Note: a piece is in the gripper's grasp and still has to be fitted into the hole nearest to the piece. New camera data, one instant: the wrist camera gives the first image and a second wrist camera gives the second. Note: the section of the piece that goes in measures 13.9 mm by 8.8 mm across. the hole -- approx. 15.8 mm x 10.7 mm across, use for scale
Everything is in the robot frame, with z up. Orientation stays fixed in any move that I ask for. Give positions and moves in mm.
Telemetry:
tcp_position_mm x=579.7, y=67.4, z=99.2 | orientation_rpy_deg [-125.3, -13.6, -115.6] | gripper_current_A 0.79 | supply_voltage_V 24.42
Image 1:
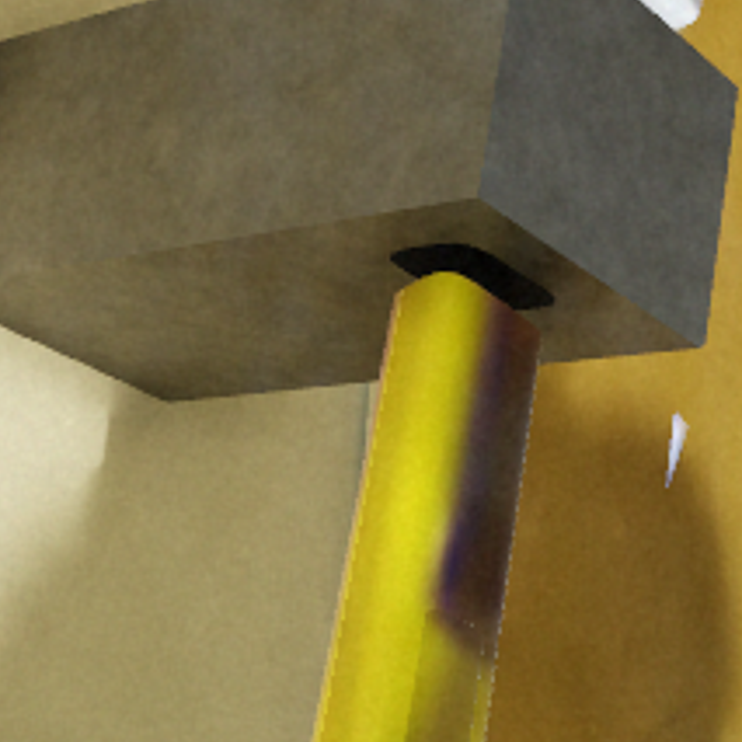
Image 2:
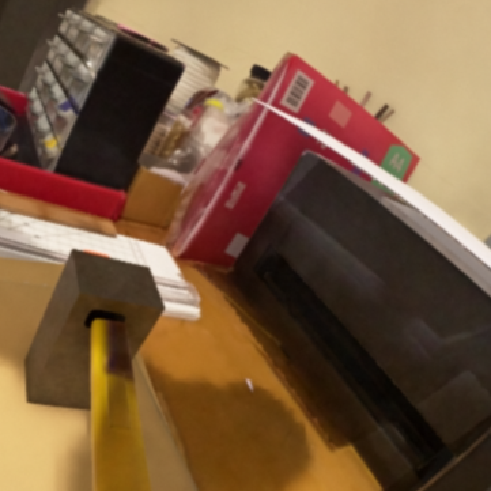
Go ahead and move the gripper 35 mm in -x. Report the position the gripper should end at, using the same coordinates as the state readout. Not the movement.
x=544.7, y=67.4, z=99.2
